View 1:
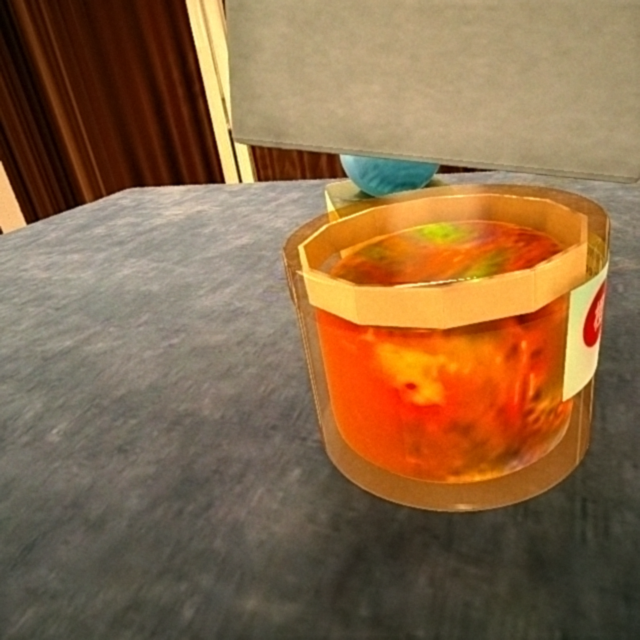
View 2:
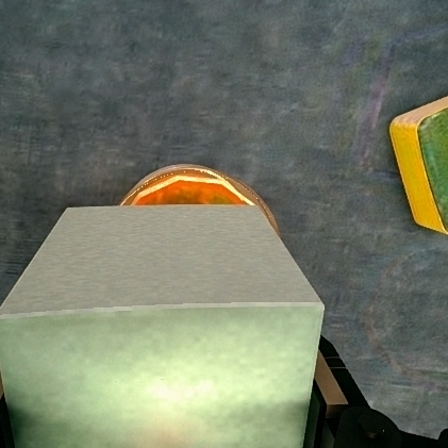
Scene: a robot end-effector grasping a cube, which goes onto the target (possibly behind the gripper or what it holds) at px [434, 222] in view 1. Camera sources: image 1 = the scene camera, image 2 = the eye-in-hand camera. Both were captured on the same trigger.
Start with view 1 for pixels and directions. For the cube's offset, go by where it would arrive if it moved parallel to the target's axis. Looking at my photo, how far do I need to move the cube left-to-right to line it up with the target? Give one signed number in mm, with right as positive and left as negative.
-2 mm
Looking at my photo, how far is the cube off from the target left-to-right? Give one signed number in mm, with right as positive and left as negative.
+2 mm
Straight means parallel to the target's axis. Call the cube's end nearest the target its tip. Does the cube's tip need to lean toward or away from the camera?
It needs to lean toward the camera.
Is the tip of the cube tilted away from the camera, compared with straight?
Yes
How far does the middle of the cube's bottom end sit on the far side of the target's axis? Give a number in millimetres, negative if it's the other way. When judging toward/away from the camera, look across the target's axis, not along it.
-13
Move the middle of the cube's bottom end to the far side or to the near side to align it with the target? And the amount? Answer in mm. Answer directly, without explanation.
Far side, 13 mm
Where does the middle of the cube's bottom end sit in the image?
[437, 130]
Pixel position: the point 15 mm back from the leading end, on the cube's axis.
[447, 58]
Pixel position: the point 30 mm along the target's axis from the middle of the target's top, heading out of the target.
[426, 106]
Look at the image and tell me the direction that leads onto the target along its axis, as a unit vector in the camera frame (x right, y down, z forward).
[0.16, 0.89, 0.43]
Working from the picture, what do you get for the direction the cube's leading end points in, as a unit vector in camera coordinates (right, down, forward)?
[-0.03, 0.87, 0.49]
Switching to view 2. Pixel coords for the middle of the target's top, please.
[192, 260]
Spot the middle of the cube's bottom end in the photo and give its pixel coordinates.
[164, 288]
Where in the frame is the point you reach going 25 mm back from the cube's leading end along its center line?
[164, 326]
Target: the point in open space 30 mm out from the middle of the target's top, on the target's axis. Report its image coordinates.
[197, 281]
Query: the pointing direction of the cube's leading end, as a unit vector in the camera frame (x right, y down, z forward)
[-0.04, -0.37, 0.93]
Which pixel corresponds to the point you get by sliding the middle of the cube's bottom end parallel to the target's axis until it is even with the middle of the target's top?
[164, 269]
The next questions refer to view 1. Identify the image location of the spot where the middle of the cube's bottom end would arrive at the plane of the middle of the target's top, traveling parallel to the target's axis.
[444, 237]
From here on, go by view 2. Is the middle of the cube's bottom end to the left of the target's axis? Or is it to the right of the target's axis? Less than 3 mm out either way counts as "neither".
Left
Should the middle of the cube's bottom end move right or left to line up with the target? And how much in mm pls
Right, 13 mm
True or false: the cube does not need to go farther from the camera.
True
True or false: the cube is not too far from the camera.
False
